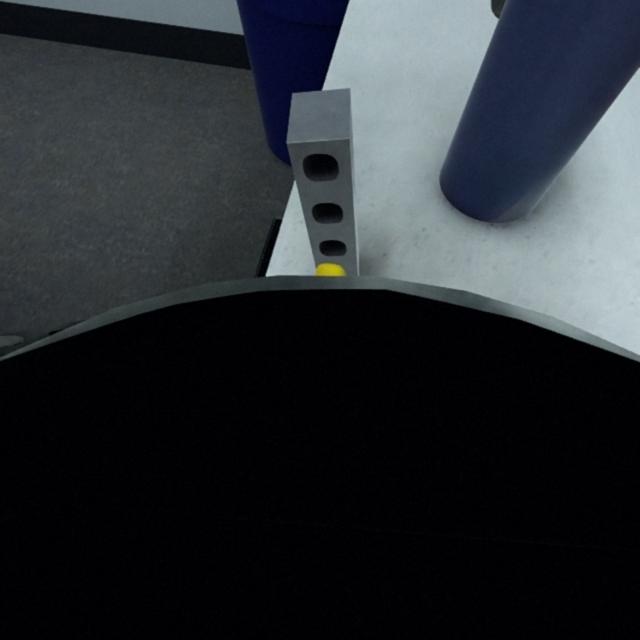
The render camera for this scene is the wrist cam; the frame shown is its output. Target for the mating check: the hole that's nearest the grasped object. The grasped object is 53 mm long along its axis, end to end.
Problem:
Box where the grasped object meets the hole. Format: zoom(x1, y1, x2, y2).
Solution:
zoom(280, 180, 400, 300)
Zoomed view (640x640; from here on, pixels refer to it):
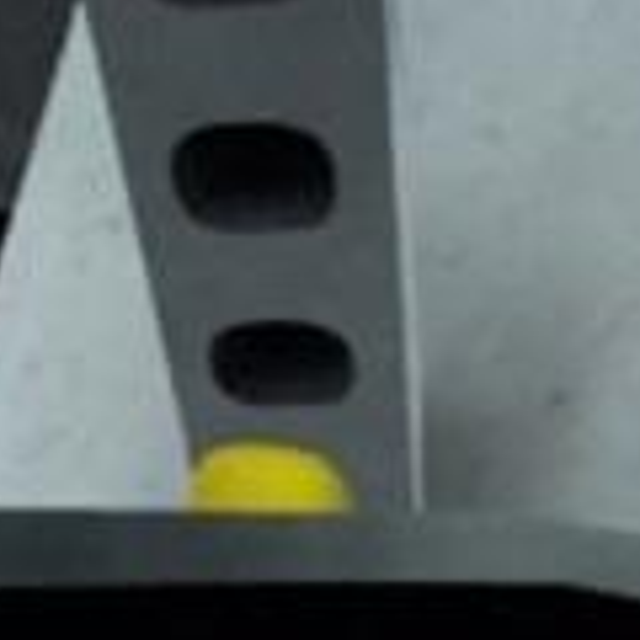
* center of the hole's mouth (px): (253, 181)
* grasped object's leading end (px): (275, 470)
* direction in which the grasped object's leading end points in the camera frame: [0.10, -0.92, 0.38]
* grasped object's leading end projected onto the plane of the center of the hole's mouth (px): (287, 165)
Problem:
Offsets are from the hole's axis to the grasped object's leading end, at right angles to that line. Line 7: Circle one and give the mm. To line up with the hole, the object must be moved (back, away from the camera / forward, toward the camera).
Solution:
Back, away from the camera, 2.2 mm
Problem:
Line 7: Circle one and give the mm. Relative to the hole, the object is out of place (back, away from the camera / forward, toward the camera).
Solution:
Forward, toward the camera, 2.2 mm
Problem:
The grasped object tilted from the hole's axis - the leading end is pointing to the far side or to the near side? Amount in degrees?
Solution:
near side, 4 degrees
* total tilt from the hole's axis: 5 degrees
